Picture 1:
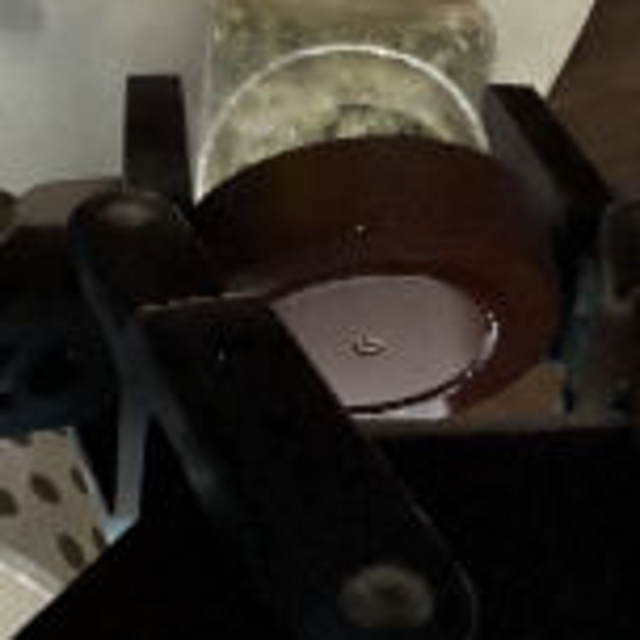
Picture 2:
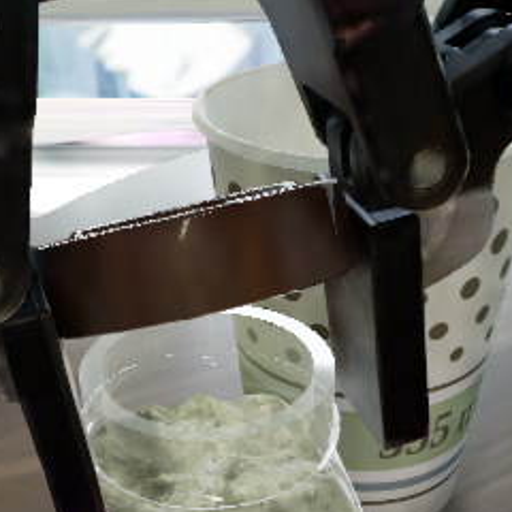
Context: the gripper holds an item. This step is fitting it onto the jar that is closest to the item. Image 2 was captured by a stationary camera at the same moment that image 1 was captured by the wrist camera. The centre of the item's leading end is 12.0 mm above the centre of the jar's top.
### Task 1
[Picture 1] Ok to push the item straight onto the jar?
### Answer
No. Tilt the item's back end 25° to the near side, pivoting on its leading end. Then push it straight on.
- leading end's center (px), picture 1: [358, 258]
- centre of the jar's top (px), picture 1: [349, 219]
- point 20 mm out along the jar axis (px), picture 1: [356, 301]
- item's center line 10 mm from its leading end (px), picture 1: [366, 329]
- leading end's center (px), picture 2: [203, 297]
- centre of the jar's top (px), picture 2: [206, 364]
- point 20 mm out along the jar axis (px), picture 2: [202, 242]
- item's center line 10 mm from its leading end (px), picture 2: [187, 228]
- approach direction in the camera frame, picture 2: [0.04, 0.87, 0.49]
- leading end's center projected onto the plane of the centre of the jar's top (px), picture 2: [205, 368]
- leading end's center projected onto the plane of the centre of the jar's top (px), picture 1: [354, 211]
